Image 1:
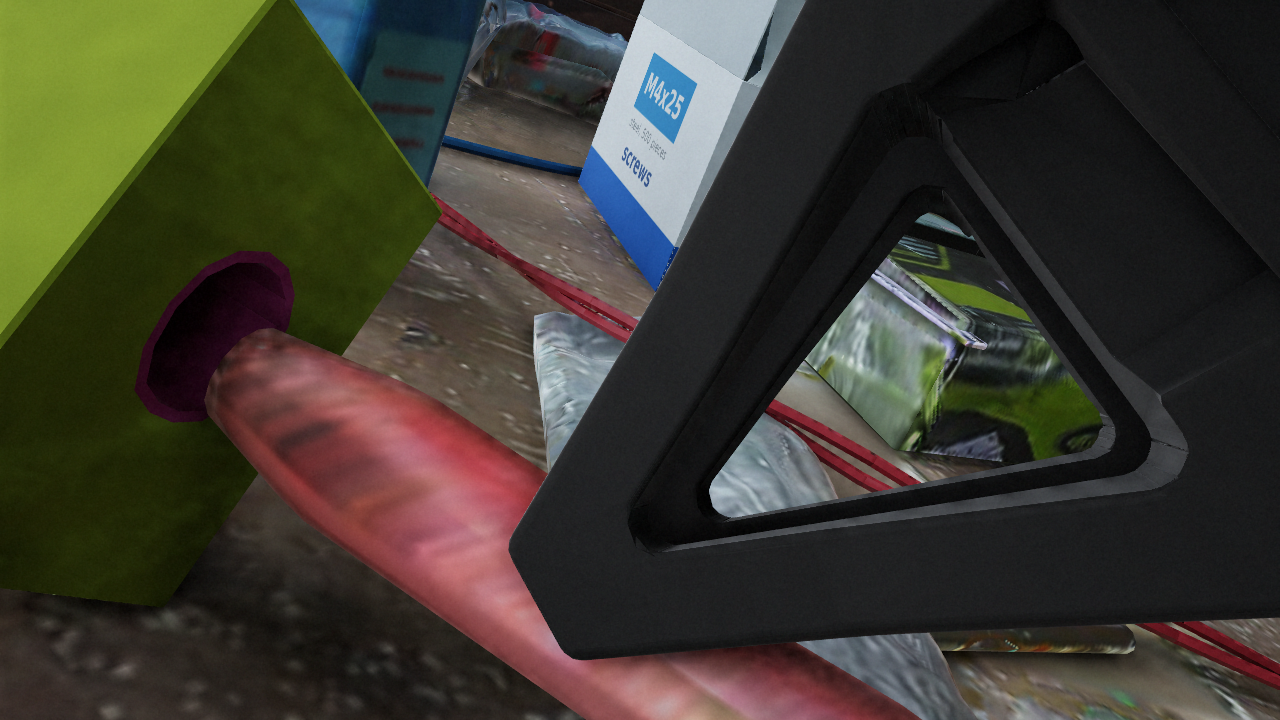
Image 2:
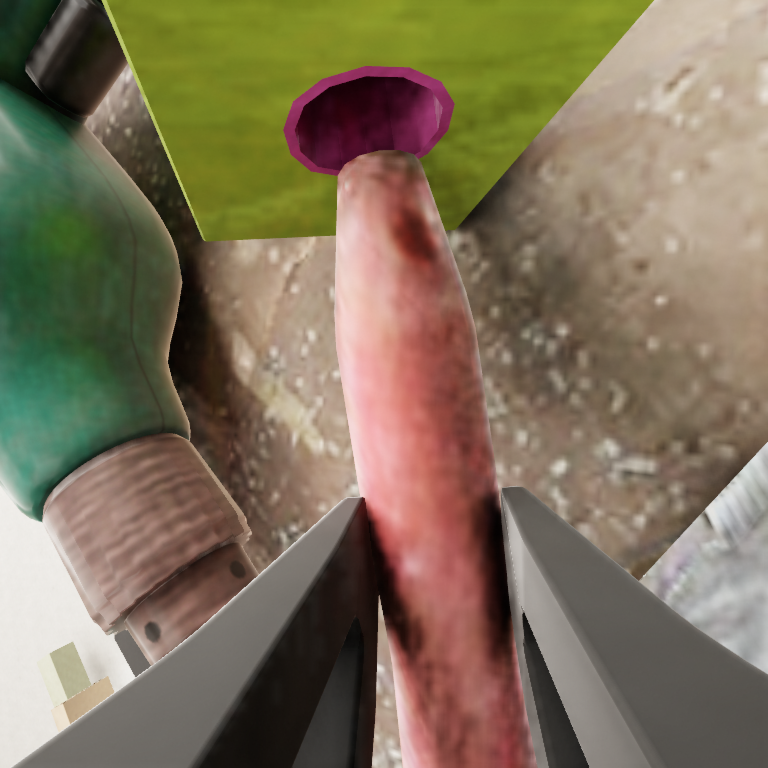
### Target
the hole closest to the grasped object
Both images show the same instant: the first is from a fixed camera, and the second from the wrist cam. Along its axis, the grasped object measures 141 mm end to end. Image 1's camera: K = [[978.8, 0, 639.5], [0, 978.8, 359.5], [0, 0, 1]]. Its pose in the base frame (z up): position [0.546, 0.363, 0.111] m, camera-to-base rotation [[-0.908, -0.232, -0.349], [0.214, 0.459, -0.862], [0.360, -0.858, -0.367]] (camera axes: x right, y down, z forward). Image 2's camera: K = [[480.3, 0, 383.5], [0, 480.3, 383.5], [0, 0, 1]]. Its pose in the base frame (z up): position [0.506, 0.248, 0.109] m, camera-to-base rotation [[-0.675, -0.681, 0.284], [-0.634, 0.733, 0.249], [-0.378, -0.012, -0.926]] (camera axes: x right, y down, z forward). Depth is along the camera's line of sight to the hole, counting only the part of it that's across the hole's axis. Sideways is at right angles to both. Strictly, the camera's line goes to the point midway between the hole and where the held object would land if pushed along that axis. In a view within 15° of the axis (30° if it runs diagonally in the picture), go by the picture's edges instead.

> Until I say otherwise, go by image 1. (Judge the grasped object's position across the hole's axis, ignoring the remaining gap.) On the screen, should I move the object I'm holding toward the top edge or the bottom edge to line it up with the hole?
top

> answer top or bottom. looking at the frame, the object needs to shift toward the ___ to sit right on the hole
top

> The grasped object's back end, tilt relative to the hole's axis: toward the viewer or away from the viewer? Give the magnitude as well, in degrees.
Away, 1°

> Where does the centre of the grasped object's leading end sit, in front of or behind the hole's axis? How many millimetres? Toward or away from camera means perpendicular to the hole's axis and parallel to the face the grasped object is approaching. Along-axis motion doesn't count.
Behind, 1.3 mm

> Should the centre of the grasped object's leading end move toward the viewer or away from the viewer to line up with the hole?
Toward

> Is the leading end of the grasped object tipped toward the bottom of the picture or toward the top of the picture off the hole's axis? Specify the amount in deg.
Up, 1°

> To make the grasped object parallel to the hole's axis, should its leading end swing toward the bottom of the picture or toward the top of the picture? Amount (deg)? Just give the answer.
Down, 1°
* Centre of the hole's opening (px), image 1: (220, 338)
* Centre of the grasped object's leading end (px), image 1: (246, 373)
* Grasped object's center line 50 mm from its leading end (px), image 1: (559, 587)
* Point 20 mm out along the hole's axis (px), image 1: (337, 412)
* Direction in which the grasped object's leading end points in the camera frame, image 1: [-0.83, -0.49, 0.26]
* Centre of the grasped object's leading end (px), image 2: (378, 175)
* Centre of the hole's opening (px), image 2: (368, 131)
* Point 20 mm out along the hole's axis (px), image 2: (386, 268)
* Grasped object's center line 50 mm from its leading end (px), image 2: (427, 516)
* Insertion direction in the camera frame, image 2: [-0.13, -0.99, 0.06]
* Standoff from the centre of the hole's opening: 5.3 mm
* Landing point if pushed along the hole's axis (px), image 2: (374, 140)
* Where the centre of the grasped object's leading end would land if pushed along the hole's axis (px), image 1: (216, 354)
